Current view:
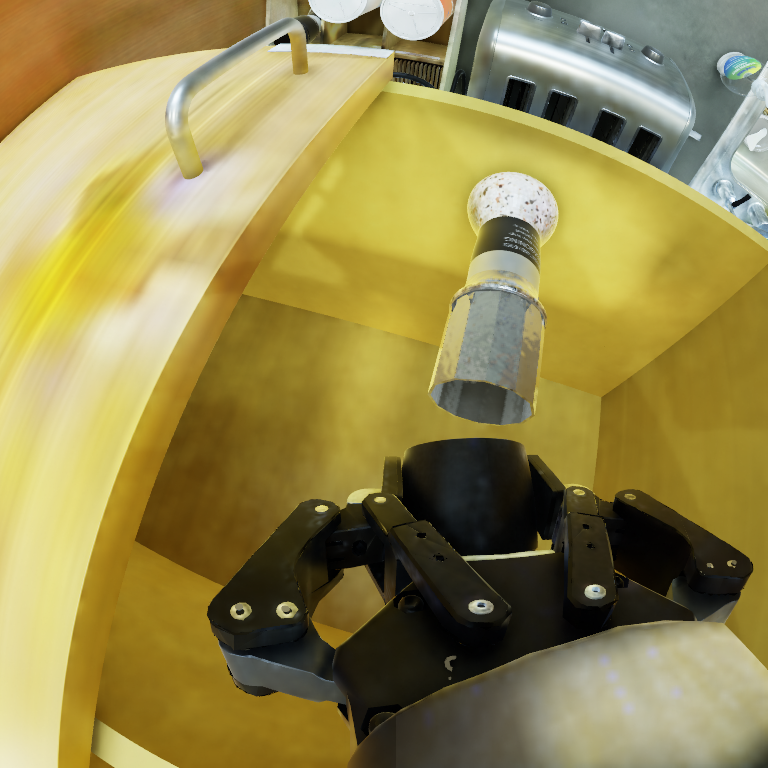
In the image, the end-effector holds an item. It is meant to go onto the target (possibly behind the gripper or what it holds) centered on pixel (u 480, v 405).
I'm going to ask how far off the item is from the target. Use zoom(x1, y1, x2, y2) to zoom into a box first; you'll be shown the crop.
zoom(350, 290, 680, 620)
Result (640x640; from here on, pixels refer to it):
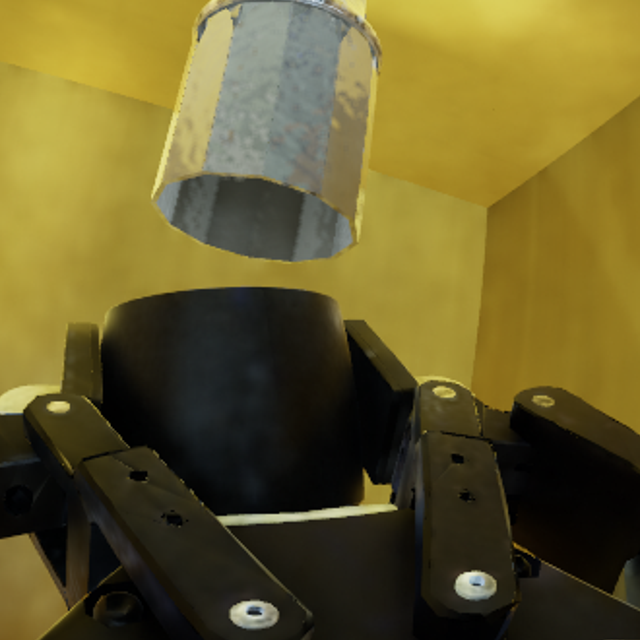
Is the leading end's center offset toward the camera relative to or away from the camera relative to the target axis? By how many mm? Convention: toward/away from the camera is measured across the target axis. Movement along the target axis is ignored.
5.1 mm toward
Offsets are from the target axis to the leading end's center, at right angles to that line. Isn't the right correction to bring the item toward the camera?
No
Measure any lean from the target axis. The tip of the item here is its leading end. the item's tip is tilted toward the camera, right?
yes
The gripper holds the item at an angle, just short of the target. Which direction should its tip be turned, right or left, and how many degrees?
Right, 15 degrees
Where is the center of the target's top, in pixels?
[253, 223]
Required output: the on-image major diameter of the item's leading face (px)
235
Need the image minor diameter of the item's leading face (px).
43
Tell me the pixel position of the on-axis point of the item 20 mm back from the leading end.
[225, 403]
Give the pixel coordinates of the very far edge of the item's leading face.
[216, 329]
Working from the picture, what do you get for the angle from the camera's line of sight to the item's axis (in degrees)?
80
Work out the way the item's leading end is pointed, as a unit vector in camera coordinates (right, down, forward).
[0.01, -0.94, 0.35]
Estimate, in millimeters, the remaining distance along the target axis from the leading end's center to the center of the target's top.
23.9 mm
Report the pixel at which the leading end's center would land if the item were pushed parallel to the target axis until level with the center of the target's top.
[244, 212]
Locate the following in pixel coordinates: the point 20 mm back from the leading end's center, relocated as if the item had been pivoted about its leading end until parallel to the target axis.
[201, 399]
